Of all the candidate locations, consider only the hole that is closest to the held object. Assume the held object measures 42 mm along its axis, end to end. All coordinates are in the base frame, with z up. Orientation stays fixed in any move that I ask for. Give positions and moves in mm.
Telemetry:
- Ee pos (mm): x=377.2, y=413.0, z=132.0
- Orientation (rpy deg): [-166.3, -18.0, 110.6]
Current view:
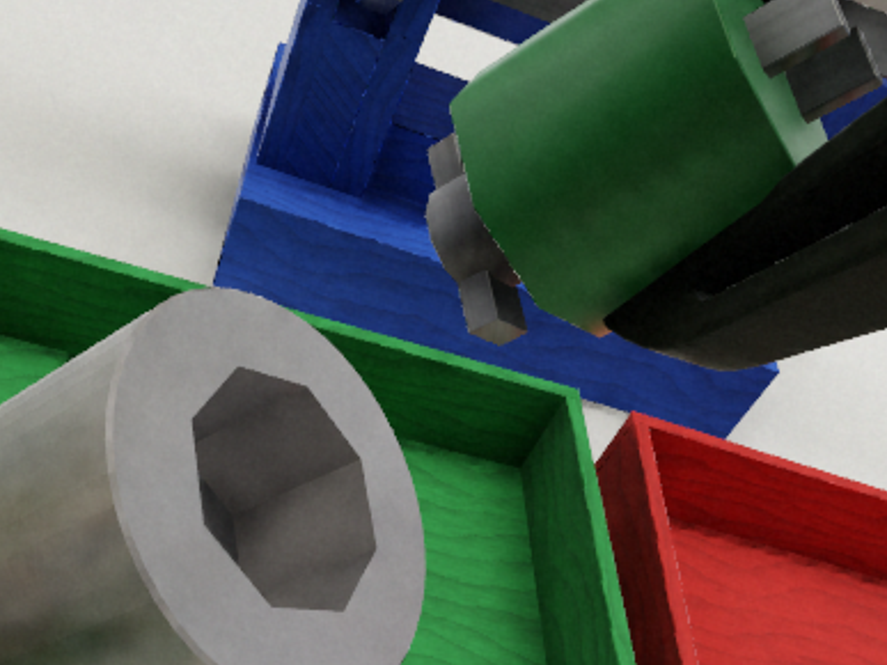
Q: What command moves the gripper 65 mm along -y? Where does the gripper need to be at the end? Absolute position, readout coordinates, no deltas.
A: x=377.2, y=348.0, z=132.0
